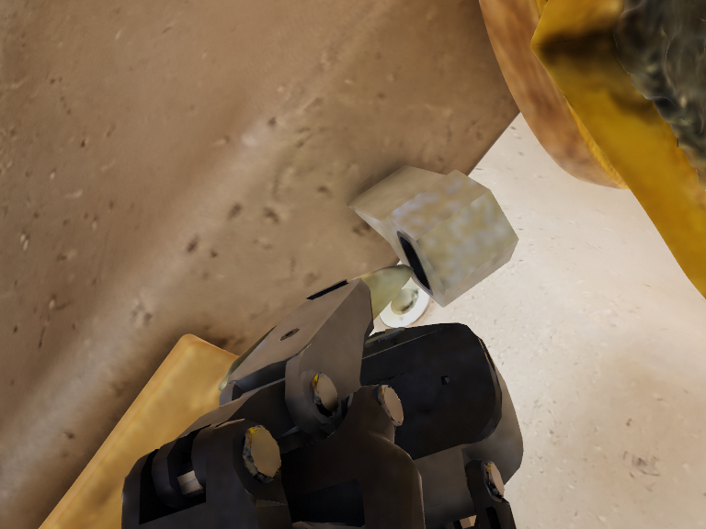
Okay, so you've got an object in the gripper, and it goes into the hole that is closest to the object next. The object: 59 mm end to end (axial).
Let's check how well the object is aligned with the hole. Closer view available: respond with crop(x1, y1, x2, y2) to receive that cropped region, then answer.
crop(370, 200, 480, 310)
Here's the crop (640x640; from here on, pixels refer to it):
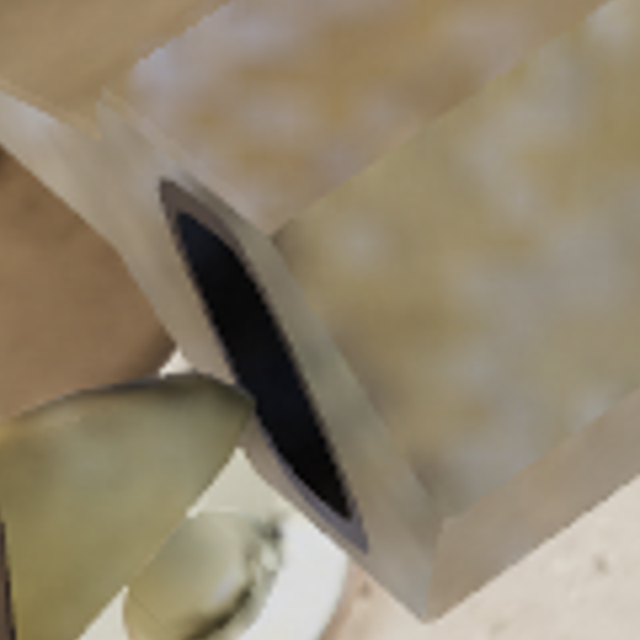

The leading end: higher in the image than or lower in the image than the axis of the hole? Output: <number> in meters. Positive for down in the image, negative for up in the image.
0.000
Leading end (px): (246, 386)
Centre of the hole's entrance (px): (261, 364)
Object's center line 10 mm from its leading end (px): (69, 506)
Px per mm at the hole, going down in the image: 22.0
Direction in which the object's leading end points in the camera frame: [0.82, -0.55, 0.15]
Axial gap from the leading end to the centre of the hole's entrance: 0.001 m
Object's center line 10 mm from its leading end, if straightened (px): (70, 508)
